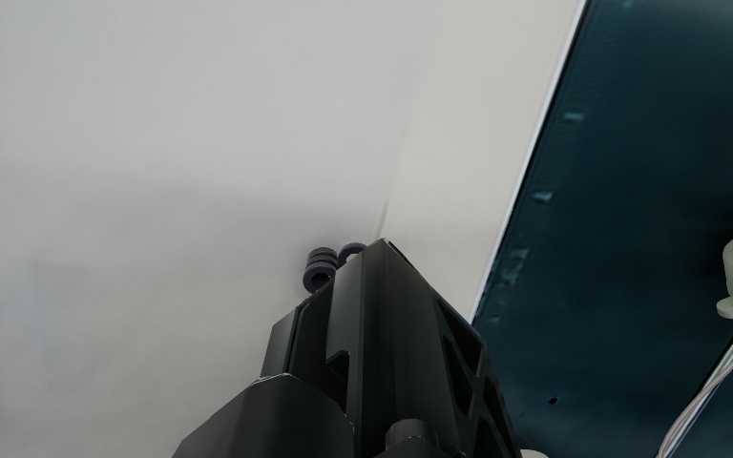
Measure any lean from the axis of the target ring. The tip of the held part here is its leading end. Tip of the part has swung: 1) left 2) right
2
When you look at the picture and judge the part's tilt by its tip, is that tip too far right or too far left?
The tip is too far right.
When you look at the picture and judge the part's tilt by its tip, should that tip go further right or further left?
The tip should go further left.
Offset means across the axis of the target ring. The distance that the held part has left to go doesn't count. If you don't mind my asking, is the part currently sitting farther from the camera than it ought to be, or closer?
closer
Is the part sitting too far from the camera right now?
No
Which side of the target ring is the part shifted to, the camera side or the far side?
The camera side, 7 mm.
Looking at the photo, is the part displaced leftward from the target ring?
No
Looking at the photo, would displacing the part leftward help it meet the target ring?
Yes
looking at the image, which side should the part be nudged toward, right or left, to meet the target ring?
left
